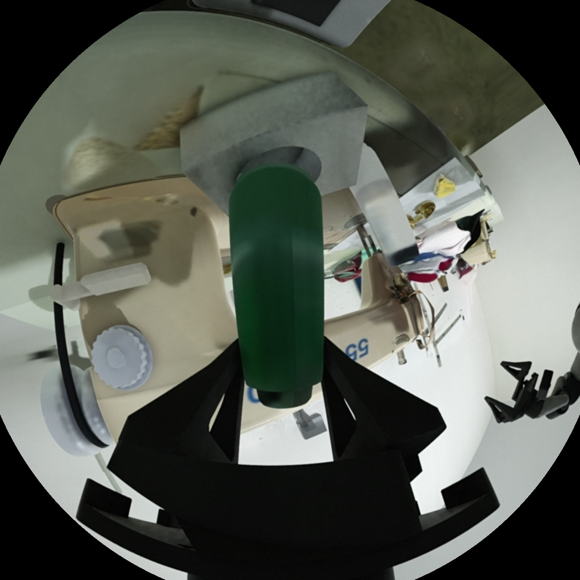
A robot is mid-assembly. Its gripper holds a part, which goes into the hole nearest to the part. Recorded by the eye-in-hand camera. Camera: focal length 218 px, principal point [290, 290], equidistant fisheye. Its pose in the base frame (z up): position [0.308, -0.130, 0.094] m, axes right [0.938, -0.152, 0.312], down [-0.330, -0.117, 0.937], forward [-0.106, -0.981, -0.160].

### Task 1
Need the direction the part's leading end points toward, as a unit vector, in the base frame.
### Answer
[0.25, -0.06, -0.97]
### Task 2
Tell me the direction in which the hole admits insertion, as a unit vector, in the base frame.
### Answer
[0.00, 0.00, -1.00]
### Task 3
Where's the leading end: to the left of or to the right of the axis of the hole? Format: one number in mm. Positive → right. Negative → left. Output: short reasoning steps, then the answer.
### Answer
Leading end at [274, 189], hole at [279, 179]
Gap along the axis ≈ 6.9 mm
Pushed straight in, it lands at [271, 181]
Its miss has a component of 8.6 px left
Scale that way ≈ 1.59 px/mm
Offset = 8.6 / 1.59 = 5.4 mm
=> -5.4
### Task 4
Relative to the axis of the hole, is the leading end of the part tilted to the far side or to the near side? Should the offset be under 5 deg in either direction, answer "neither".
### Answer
neither
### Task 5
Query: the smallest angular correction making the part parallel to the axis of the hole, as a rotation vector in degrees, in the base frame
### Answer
[3, 15, 0]
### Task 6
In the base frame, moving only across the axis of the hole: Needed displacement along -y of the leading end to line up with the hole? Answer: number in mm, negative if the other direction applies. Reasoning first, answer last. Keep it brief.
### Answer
Move right ≈ 5.4 mm, along [1.00, 0.01, 0.00]
Move to the far side ≈ 0.8 mm, along [0.01, -1.00, 0.00]
y: 5.4 × 0.01 + 0.8 × -1.0 = -0.7 mm
=> 0.7
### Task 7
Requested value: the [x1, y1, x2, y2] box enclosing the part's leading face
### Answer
[234, 162, 314, 209]
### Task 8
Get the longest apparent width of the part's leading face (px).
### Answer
79 px
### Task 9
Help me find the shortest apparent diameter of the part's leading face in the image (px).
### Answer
47 px
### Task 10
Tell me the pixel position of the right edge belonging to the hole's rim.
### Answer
[321, 165]
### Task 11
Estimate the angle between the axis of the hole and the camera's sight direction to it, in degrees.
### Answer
52 deg
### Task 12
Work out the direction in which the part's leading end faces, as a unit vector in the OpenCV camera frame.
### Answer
[-0.06, -0.98, 0.18]
